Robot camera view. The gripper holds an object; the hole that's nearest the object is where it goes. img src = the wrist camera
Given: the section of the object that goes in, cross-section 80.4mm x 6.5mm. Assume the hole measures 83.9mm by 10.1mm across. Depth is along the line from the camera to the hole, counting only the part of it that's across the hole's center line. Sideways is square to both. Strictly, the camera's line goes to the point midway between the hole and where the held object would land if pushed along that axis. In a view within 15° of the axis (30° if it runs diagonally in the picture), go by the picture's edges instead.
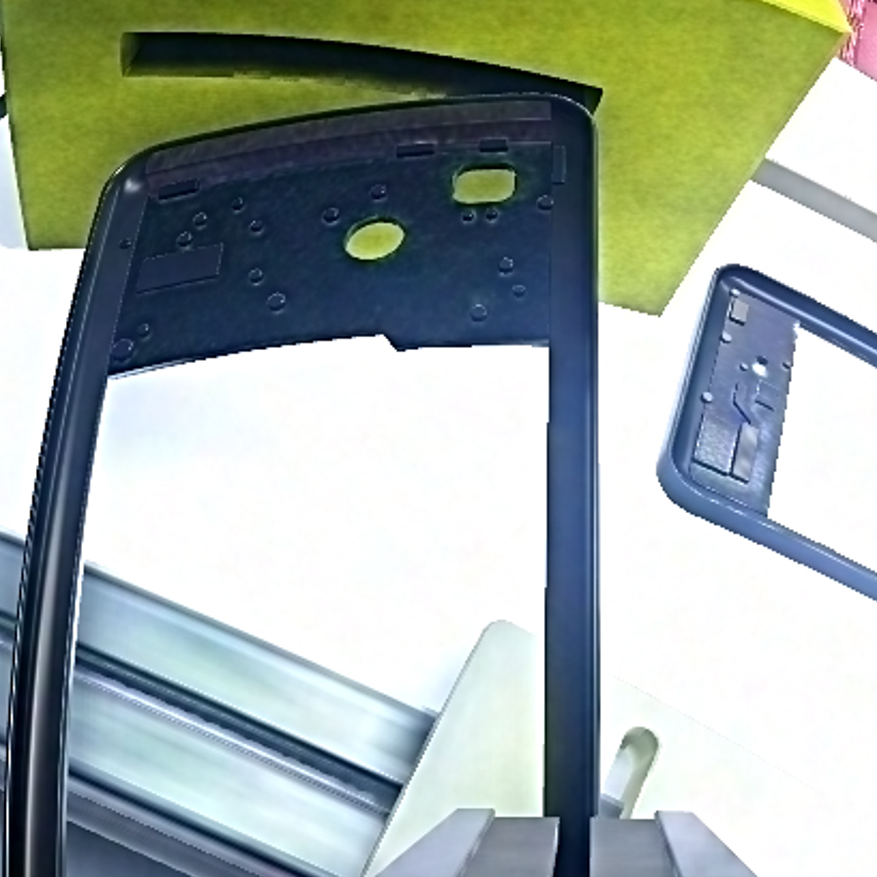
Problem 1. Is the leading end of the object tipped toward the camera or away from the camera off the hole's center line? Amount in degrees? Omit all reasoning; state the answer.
10 degrees toward
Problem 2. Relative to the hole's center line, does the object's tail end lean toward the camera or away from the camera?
Away
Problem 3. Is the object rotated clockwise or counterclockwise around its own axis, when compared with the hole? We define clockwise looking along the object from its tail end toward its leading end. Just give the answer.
Counterclockwise
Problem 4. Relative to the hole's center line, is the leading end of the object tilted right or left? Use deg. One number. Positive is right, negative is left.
-3
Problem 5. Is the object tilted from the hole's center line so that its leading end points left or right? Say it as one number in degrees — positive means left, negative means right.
3
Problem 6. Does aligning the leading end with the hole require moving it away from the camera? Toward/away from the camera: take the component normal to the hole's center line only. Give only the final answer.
No
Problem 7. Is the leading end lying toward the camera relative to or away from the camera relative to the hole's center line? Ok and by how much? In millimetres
1.8 mm away
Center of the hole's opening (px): (360, 66)
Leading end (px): (344, 119)
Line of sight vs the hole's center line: 30 degrees
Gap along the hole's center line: 16.7 mm
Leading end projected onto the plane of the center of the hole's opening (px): (357, 74)
